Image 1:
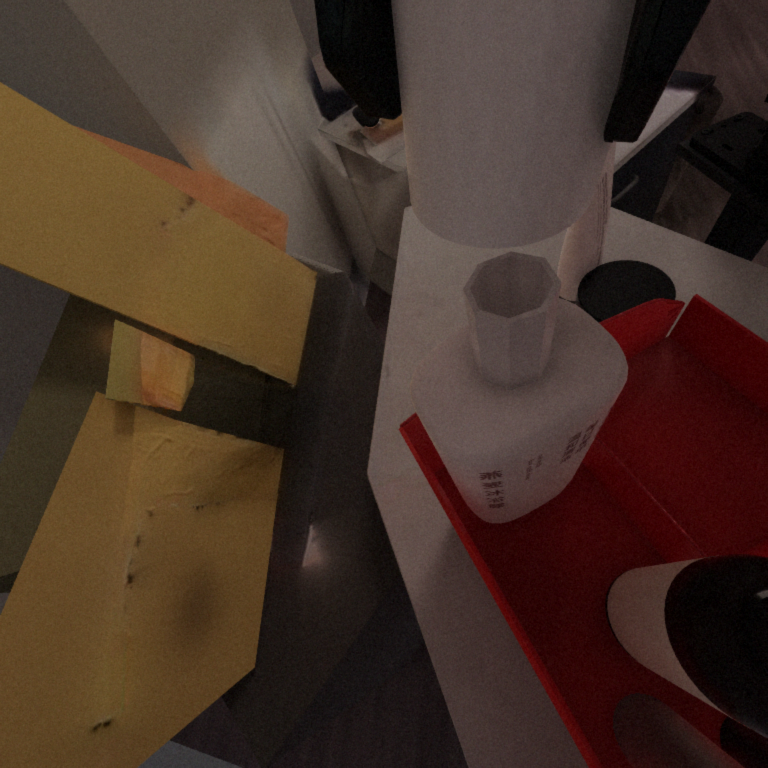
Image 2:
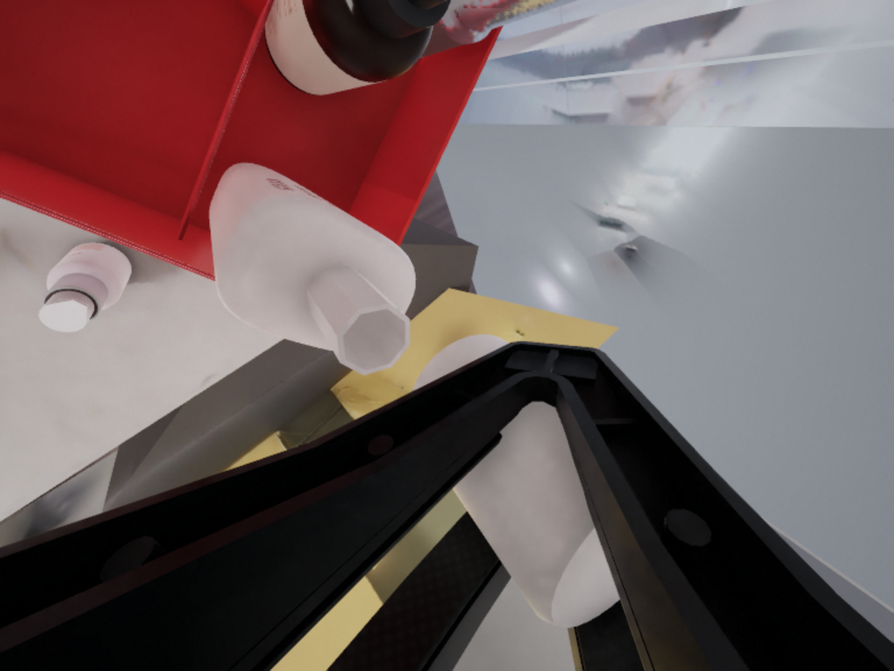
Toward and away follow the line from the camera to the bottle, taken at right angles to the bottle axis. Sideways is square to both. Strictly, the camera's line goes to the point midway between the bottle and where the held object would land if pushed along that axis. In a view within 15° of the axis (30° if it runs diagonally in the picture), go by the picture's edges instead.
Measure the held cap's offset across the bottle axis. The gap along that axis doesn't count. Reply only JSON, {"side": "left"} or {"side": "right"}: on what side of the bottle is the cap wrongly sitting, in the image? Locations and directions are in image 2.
{"side": "right"}
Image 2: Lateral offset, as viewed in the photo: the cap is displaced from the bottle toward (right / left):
Right
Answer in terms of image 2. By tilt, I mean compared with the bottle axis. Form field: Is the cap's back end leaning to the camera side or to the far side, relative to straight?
The back end leans 7.4° to the camera side.
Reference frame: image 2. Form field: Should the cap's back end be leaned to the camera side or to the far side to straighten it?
The back end should be leaned 7.4° to the far side.
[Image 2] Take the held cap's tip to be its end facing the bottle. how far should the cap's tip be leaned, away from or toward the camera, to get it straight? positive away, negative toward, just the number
-7.4°
